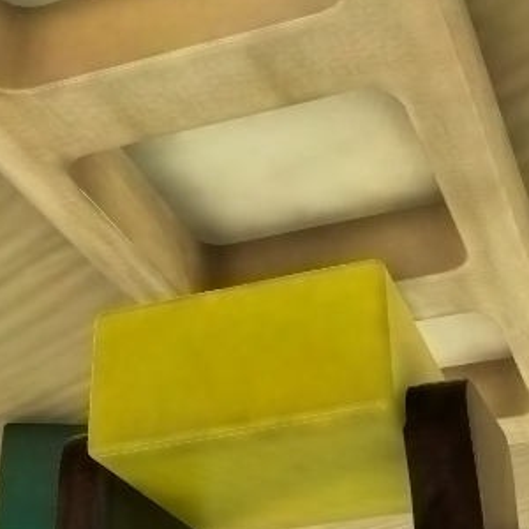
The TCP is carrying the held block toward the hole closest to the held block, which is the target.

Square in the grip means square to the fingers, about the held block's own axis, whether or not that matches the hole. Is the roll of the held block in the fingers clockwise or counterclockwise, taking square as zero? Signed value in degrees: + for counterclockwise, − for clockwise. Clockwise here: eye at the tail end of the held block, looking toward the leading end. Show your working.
Across its leading end, its midline runs from (155,369) to (418,322)
Square in the fingers, that would run from (156,371) to (417,320)
So it's rolled about 2° clockwise
Answer: -2
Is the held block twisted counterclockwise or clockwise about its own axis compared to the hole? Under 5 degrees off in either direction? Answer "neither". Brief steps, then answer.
Across its leading end, its midline runs from (155,369) to (418,322)
Matched to the hole, that would run from (156,370) to (417,321)
So it's rolled about 1° clockwise
Answer: neither
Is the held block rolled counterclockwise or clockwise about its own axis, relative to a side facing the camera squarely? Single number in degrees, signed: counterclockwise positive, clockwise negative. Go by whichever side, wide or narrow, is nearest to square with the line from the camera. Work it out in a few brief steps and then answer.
Across its leading end, its midline runs from (155,369) to (418,322)
Square to the camera, that would run from (142,349) to (421,343)
So it's rolled about 19° counterclockwise
Answer: 19
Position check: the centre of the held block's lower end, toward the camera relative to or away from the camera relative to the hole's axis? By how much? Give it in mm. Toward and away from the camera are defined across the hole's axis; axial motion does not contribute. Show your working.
Leading end at (282,346), hole at (281,219)
Gap along the axis ≈ 18.3 mm
Pushed straight in, it lands at (282,212)
Its miss has a component of 7.5 px toward the camera
Scale that way ≈ 4.61 px/mm
Offset = 7.5 / 4.61 = 1.6 mm
Answer: 1.6 mm toward
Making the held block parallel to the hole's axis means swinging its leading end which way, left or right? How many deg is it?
1 degree right
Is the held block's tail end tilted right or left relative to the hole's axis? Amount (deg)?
1 degree right
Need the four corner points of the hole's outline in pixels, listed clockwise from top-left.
(55,162), (394,82), (474,268), (199,319)
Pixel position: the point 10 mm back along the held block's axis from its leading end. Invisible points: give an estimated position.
(284,427)
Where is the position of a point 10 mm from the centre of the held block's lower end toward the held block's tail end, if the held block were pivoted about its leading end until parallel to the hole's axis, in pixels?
(282,427)
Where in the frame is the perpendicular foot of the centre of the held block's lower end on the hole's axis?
(281,353)
